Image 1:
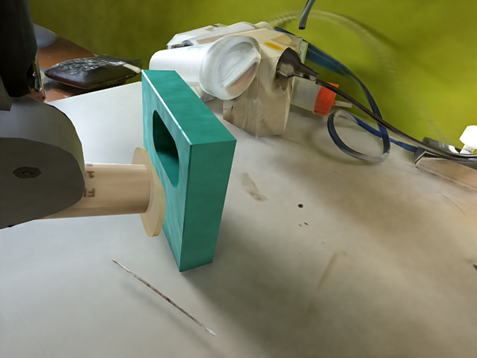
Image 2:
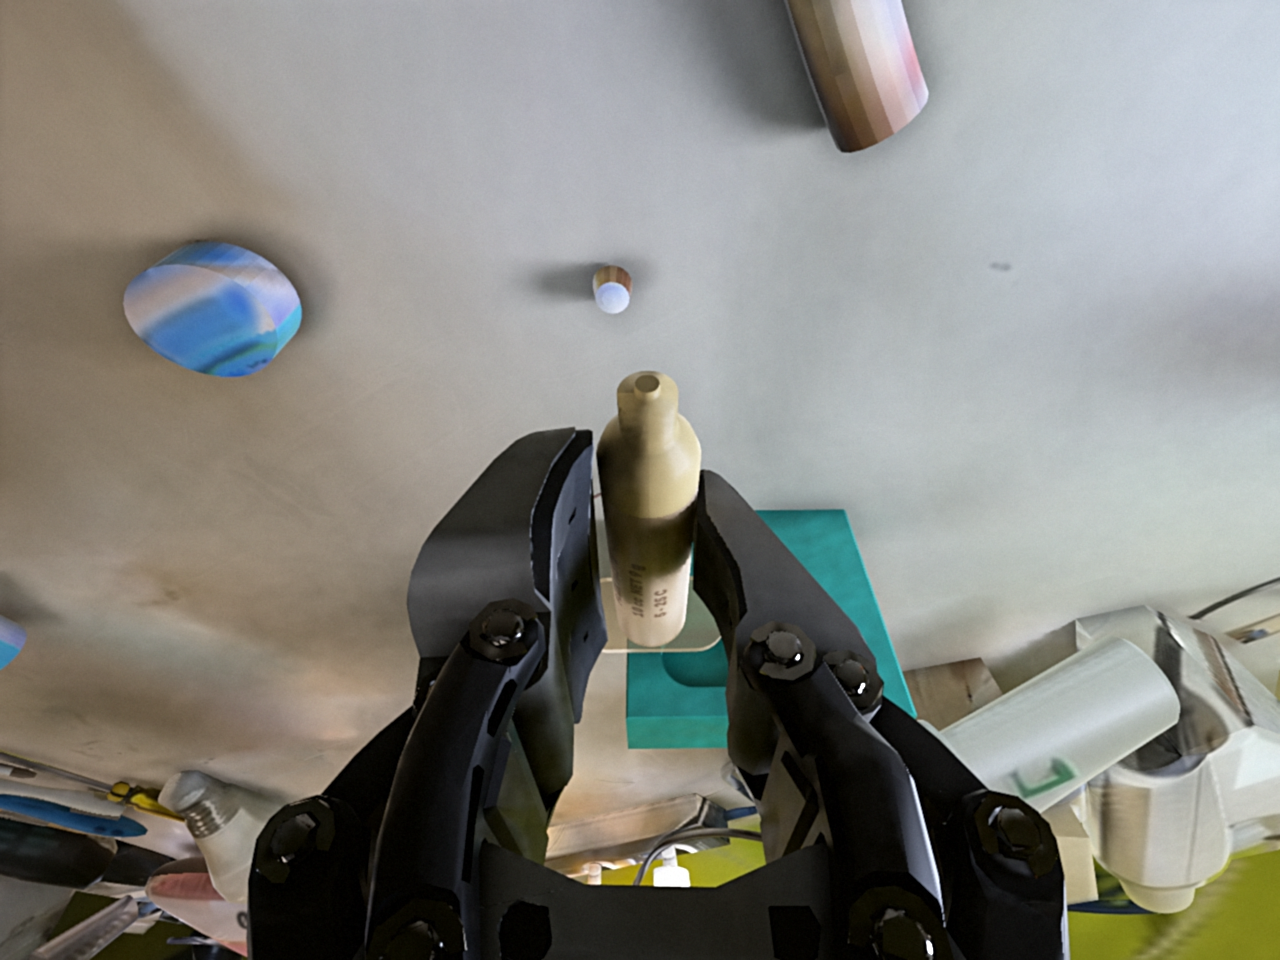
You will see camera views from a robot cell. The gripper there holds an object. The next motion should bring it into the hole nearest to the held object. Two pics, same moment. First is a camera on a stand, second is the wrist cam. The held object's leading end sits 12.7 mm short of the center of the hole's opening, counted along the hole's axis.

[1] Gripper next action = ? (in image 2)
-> Swing the object's tail end 12 degrees away from the viewer, pivoting on its leading end. Shift the object 23.8 mm to the right. Then guide it straight in.
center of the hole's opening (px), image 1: (164,147)
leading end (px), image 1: (148,189)
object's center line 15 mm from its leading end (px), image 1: (105,189)
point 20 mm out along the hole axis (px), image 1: (117,152)
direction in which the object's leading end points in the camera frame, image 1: [0.82, 0.01, 0.58]
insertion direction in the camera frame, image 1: [0.87, -0.15, 0.46]
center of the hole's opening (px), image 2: (736,647)
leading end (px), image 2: (650,615)
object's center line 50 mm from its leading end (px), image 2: (649,516)
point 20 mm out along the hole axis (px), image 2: (742,605)
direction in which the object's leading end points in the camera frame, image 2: [0.02, 0.58, 0.81]
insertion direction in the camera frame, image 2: [0.02, 0.74, 0.68]
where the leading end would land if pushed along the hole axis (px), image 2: (651,641)
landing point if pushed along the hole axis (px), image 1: (180,183)
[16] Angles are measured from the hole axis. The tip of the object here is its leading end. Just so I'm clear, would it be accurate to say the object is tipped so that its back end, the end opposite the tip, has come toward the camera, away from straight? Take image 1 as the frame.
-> Yes
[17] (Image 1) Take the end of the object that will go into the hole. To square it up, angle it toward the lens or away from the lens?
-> Toward the lens
